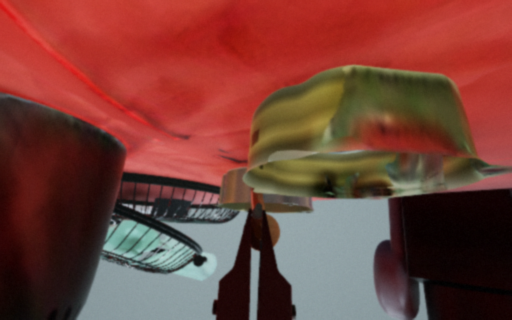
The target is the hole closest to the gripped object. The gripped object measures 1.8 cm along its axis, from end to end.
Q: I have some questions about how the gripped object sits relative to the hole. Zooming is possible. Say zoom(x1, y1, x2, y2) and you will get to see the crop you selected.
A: zoom(200, 180, 300, 280)
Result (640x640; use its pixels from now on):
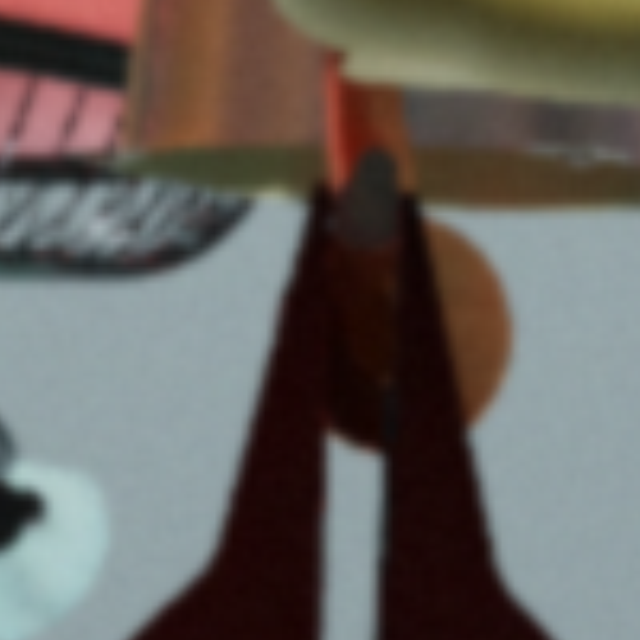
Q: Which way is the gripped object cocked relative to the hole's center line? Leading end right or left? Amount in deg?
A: Right, 2°
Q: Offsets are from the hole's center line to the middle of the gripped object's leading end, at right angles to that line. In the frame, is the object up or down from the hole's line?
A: It's up from the line in the frame.
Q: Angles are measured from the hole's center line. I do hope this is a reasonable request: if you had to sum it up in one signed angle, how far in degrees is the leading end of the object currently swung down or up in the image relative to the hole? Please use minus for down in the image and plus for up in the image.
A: -7°
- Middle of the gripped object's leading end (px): [367, 217]
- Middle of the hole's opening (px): [396, 331]
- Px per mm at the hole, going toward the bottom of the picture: 12.6
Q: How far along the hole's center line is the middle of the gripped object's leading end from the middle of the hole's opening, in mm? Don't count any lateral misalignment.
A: Unclear when looking along the axis: probably 0 to 9 mm. A side view would settle it.
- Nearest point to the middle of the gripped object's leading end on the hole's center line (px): [397, 331]
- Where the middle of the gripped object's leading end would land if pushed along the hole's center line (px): [366, 217]
